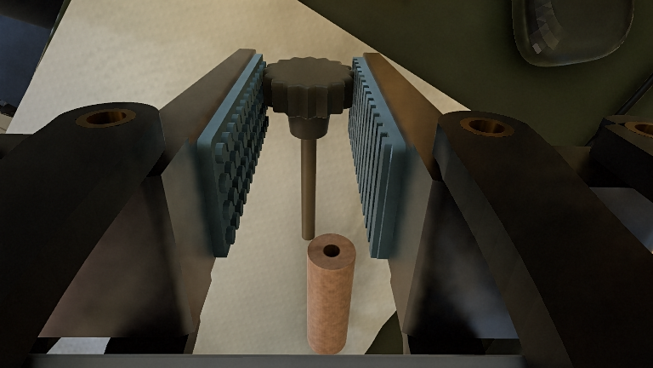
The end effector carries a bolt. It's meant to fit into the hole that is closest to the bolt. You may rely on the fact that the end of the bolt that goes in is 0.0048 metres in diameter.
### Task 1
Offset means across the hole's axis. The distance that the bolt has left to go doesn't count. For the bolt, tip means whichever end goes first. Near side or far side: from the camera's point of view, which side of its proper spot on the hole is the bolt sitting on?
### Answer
Far side
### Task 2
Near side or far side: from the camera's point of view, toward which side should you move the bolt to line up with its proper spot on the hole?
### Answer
Near side
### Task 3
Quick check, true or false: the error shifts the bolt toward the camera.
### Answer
False
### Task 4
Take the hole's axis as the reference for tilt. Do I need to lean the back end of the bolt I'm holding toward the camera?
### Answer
Yes.
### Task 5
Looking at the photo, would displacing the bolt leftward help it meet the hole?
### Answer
No
